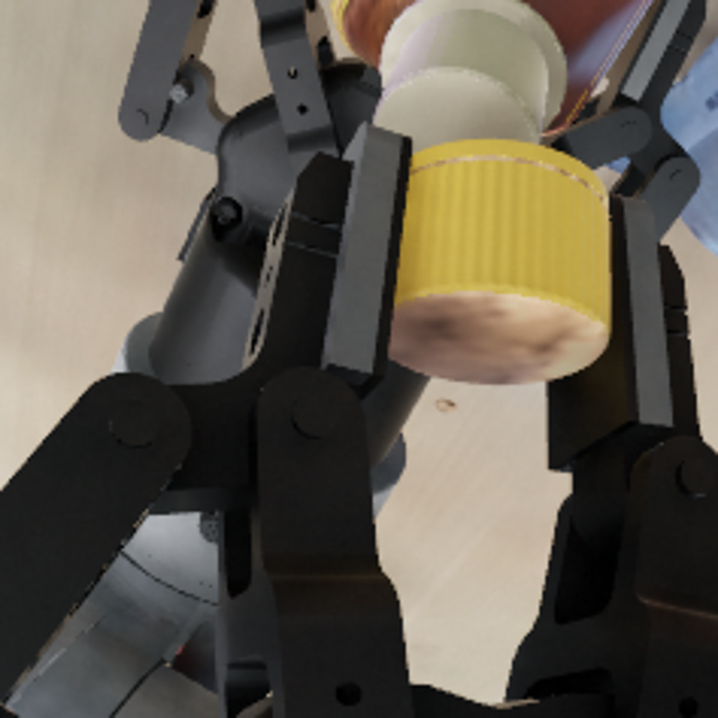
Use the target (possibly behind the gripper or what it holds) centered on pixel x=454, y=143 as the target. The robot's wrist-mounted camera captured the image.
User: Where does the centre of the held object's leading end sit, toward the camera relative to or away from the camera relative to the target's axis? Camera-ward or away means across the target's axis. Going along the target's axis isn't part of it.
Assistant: away
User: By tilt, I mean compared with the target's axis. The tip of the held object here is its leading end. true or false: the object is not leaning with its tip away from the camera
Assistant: true
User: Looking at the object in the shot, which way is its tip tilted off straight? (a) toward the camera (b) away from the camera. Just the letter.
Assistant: a
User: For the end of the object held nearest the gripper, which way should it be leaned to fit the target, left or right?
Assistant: left
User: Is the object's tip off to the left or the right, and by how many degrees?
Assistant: The left, 7°
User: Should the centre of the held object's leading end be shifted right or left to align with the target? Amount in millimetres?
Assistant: 8 mm left
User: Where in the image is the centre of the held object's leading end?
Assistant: (495, 202)
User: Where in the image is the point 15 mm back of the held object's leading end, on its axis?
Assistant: (490, 296)
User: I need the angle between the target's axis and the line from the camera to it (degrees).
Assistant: 34
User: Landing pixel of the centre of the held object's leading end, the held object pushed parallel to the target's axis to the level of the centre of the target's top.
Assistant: (502, 164)
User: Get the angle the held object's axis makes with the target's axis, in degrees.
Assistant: 22
